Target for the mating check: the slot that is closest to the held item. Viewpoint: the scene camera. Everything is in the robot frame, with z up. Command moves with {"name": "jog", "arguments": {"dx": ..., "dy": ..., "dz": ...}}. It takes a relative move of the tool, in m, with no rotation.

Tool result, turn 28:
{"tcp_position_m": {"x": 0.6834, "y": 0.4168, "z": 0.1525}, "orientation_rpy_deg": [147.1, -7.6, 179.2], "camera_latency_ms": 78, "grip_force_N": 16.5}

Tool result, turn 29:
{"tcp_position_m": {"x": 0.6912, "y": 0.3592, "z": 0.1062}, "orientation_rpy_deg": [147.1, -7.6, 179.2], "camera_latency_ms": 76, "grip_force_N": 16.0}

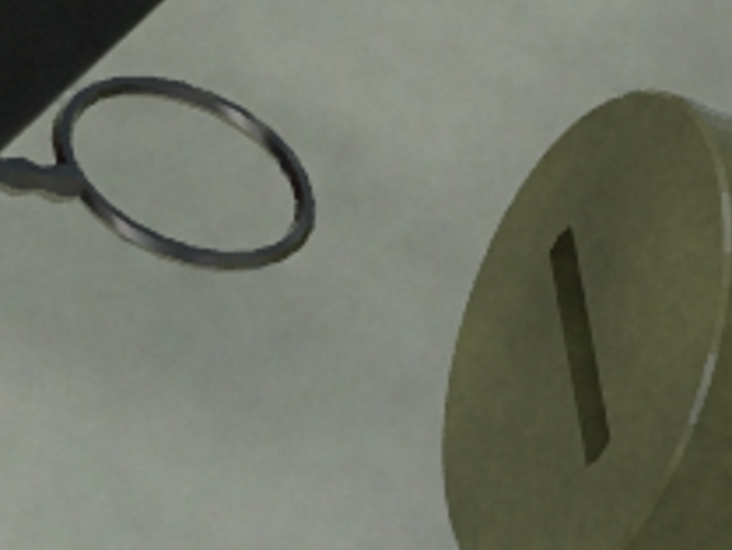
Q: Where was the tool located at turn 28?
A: {"x": 0.6834, "y": 0.4168, "z": 0.1525}
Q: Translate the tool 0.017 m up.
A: {"name": "jog", "arguments": {"dx": 0.0000, "dy": 0.0000, "dz": 0.0170}}
